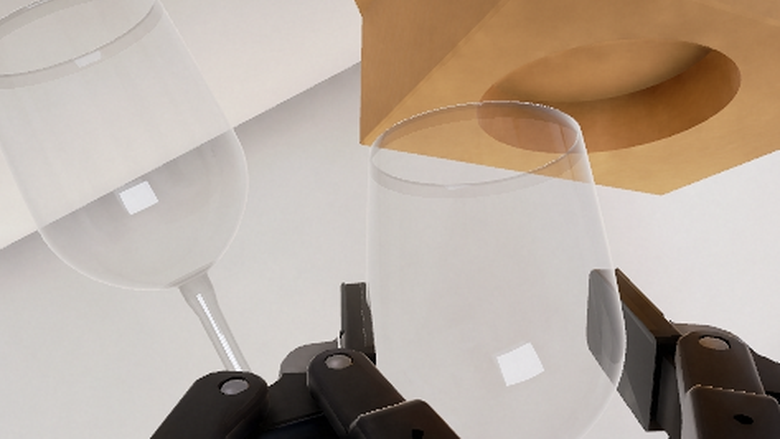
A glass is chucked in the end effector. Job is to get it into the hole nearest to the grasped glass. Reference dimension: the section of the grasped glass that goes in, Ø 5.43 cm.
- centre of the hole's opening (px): (600, 106)
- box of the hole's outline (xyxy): [476, 39, 741, 153]
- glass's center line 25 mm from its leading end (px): (482, 245)
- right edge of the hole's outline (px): (737, 92)
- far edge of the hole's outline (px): (594, 152)
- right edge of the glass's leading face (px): (581, 133)
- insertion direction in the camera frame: [0.02, -0.95, 0.32]
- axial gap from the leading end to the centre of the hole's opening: 3.0 mm
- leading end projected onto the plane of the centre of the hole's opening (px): (472, 137)
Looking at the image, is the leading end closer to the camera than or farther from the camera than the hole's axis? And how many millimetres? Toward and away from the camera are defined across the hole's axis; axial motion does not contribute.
10.4 mm farther
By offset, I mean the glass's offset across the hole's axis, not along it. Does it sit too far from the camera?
Yes.
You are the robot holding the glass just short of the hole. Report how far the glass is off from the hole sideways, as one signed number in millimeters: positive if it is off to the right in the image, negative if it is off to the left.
-30.0 mm
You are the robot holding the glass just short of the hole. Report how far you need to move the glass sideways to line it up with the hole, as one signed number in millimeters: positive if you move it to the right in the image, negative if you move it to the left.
+30.0 mm
